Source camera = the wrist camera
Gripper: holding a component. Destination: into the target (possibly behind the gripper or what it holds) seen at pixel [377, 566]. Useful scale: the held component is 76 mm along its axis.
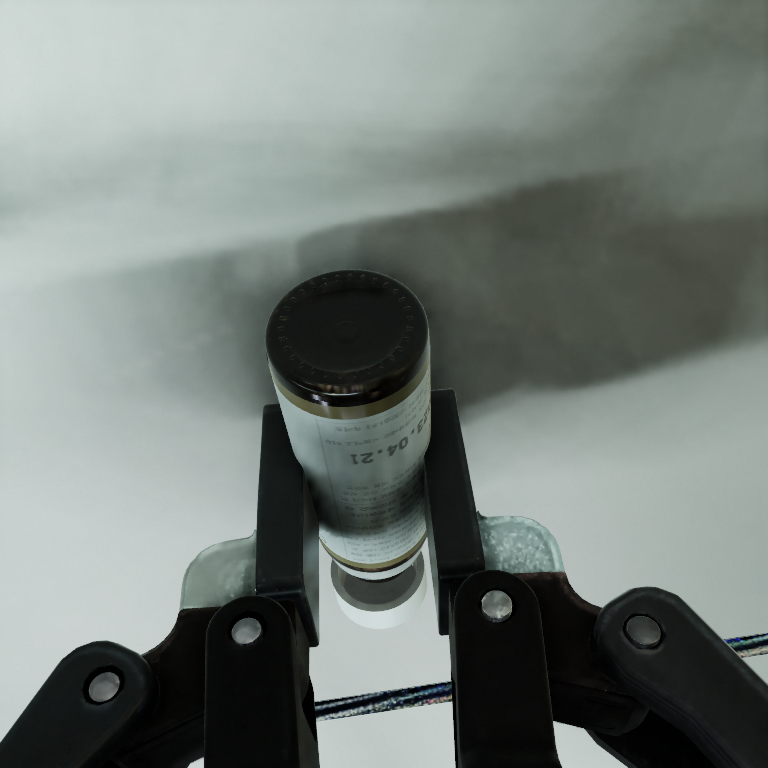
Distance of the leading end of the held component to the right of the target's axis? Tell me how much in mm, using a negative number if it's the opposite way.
1
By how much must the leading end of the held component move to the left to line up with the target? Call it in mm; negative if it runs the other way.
1
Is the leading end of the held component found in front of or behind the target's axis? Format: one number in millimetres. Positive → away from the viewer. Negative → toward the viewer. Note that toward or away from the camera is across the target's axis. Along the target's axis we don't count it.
1
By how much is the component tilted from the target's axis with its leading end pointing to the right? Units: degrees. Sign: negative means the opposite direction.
-2
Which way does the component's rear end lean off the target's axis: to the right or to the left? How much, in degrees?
2° right
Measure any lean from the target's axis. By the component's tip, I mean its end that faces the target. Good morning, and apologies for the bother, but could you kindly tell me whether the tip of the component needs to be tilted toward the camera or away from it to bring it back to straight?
Toward
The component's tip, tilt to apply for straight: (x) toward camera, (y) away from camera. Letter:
x
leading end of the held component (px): (377, 548)
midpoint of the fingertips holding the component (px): (361, 429)
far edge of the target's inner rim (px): (369, 532)
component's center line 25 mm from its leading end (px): (369, 495)
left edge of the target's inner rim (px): (338, 575)
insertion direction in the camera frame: [0.10, 0.65, 0.76]
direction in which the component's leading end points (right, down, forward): [0.05, 0.59, 0.80]
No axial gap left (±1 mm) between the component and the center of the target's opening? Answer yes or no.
no
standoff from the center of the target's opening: 5 mm
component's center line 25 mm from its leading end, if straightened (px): (364, 487)
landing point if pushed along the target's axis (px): (380, 560)
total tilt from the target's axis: 5°
